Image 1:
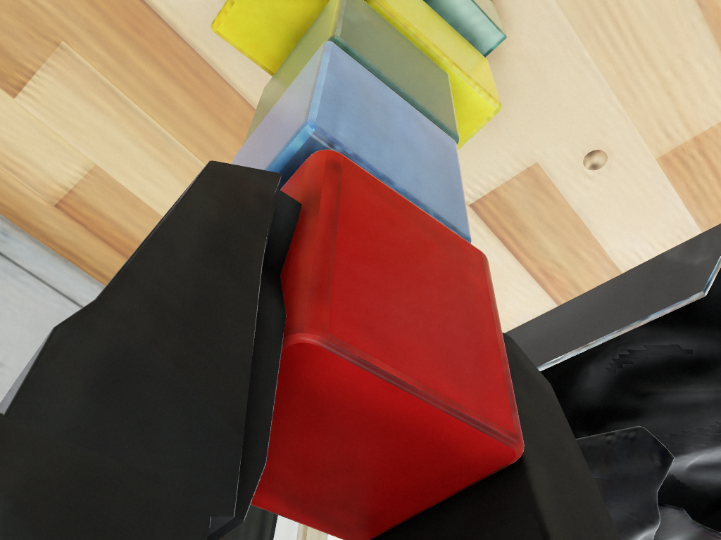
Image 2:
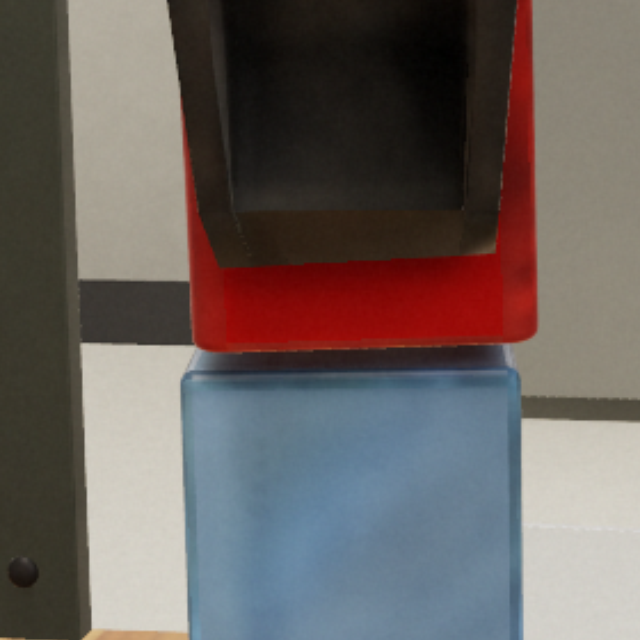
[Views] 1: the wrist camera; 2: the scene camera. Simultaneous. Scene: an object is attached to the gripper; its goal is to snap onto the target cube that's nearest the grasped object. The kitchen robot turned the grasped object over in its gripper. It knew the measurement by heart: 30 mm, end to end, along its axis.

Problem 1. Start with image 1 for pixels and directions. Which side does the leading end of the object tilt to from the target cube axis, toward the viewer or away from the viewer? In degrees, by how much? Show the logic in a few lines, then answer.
If it were straight, the object would be seen about 40° from end-on
It's seen about 42° from end-on
Its rear end leans 42 - 40 = 2° away from the viewer, so its leading end points toward the viewer
Answer: Toward, 2°
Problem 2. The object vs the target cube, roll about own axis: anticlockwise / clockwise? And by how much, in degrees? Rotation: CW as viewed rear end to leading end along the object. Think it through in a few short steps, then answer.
Across its leading end, its midline runs from (257, 213) to (425, 315)
Matched to the target cube, that would run from (258, 212) to (424, 316)
So it's rolled about 1° anticlockwise
Answer: Anticlockwise, 1°
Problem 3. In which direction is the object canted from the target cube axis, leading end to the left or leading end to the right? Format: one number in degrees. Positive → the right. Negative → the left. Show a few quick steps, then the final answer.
Leading end at (347, 267)
20 mm back along its center line: (339, 383)
If it were straight, that would be at (337, 380)
The difference has a component of 2.2 px to the right
At about 8.72 px/mm, that's 2.2 / 8.72 = 0.3 mm
Its rear end leans asin(0.3 / 20) = 1° that way, so its leading end points to the left
Answer: -1
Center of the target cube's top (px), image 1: (330, 252)
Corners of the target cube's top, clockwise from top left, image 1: (307, 120), (476, 245), (347, 350), (190, 259)
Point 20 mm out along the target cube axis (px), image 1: (317, 359)
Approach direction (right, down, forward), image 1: [0.04, -0.64, 0.76]
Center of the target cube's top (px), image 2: (354, 336)
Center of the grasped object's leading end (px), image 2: (366, 312)
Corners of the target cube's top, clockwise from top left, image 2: (208, 308), (508, 304), (522, 370), (176, 374)
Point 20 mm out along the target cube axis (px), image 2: (350, 115)
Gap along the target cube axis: 2.7 mm
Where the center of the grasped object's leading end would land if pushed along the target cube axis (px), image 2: (367, 341)
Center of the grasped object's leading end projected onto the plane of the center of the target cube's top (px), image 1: (348, 255)
